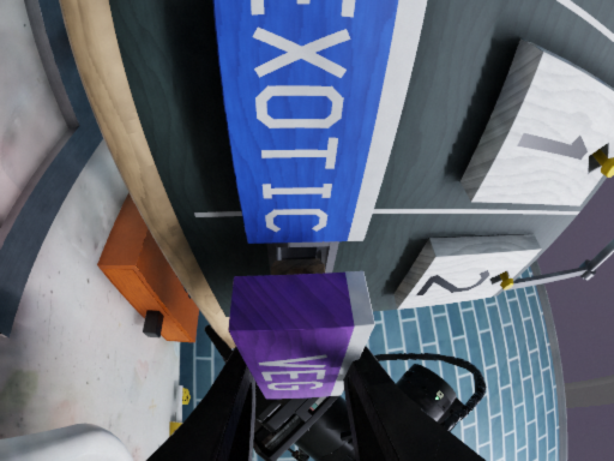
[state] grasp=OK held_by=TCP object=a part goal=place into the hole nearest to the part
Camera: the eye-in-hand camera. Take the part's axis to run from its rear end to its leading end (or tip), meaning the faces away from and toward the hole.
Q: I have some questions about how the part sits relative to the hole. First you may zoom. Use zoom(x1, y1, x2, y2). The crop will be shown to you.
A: zoom(160, 200, 400, 440)
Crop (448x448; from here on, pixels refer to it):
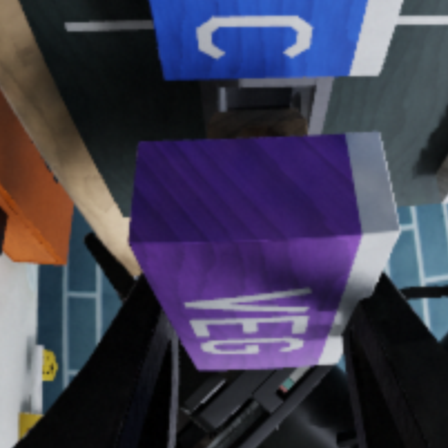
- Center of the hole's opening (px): (264, 137)
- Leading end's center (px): (258, 164)
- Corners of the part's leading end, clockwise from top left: (213, 108), (299, 105), (292, 205), (226, 208)
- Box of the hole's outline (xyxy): [218, 87, 314, 175]
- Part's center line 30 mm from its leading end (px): (265, 296)
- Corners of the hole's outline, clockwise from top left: (218, 89), (314, 87), (298, 173), (225, 175)
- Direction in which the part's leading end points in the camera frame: [-0.06, -0.71, 0.71]
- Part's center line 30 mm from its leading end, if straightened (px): (265, 302)
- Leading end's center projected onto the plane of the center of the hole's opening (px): (255, 114)
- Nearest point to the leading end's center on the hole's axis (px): (266, 184)

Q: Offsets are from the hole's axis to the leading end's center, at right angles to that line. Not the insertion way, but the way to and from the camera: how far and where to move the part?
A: 10.8 mm farther from the camera

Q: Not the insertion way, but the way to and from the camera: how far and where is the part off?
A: 10.8 mm too close to the camera

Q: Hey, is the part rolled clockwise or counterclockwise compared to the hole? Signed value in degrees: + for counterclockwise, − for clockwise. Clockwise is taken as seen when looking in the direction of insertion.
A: 2

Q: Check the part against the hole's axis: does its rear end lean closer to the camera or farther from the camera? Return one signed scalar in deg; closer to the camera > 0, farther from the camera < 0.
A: 7

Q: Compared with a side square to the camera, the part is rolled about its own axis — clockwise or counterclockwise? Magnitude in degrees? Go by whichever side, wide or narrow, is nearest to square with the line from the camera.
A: Clockwise, 1°
